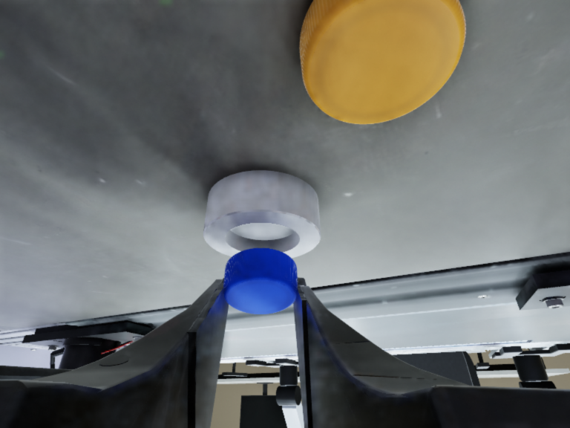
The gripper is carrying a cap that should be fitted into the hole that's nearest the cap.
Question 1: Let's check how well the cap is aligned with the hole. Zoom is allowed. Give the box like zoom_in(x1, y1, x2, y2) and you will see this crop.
zoom_in(160, 190, 320, 350)
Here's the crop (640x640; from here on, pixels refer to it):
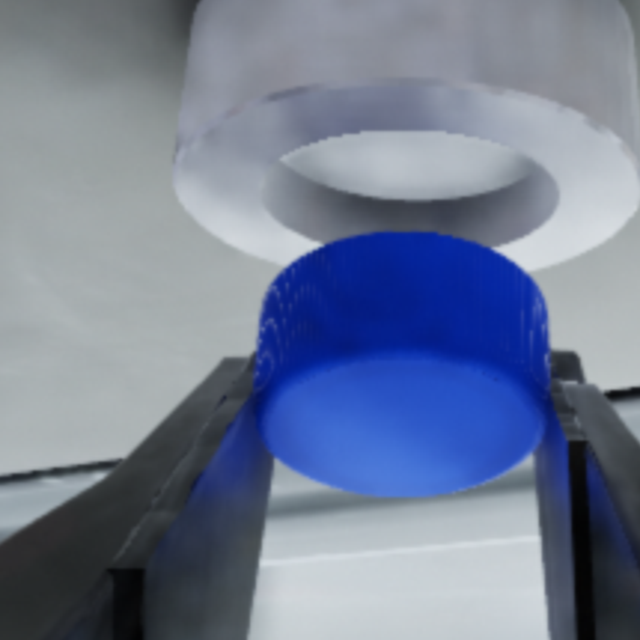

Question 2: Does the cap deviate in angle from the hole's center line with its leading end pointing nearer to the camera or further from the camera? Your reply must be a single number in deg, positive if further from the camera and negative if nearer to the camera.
16

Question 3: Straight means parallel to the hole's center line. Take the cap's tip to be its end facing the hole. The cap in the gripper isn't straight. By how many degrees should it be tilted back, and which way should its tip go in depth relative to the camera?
16°, tip toward the camera

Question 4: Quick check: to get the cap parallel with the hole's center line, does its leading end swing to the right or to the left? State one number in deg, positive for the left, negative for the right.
0

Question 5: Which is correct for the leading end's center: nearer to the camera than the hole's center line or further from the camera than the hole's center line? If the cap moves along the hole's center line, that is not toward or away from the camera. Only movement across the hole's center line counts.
nearer
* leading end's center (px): (405, 321)
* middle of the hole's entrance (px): (410, 200)
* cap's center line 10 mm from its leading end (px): (402, 402)
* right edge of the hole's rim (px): (558, 203)
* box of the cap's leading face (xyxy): [260, 231, 547, 399]
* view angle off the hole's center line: 65°
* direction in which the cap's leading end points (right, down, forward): [-0.03, -0.70, 0.71]
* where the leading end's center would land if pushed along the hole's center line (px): (409, 190)
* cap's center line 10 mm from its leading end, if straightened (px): (402, 413)
